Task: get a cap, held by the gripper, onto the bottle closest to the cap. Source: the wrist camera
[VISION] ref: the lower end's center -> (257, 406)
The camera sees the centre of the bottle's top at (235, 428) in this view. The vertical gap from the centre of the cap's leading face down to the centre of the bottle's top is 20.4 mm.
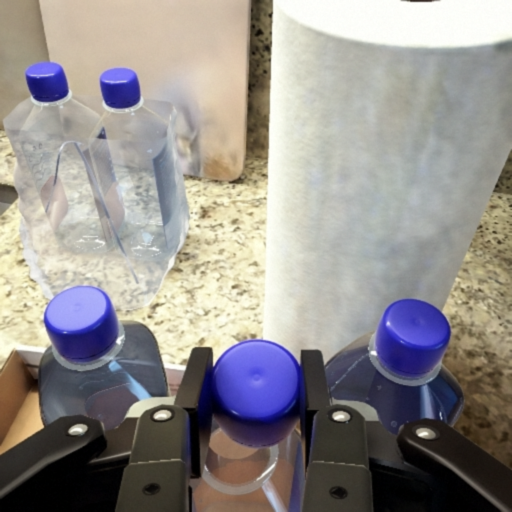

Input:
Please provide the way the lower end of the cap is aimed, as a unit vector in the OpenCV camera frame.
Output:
[0.02, 0.64, 0.77]
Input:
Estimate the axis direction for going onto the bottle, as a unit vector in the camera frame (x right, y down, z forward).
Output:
[-0.01, 0.71, 0.70]
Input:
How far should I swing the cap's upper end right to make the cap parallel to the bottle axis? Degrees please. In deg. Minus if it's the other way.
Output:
1.5
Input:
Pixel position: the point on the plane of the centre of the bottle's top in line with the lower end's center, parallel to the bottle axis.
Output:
(257, 434)
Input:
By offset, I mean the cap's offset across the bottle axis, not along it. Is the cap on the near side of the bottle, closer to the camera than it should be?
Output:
Yes
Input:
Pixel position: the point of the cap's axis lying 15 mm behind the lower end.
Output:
(256, 387)
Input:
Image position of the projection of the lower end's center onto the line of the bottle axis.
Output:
(234, 400)
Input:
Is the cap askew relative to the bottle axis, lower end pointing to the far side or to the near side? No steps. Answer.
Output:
far side
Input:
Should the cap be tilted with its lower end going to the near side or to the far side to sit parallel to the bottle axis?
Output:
near side
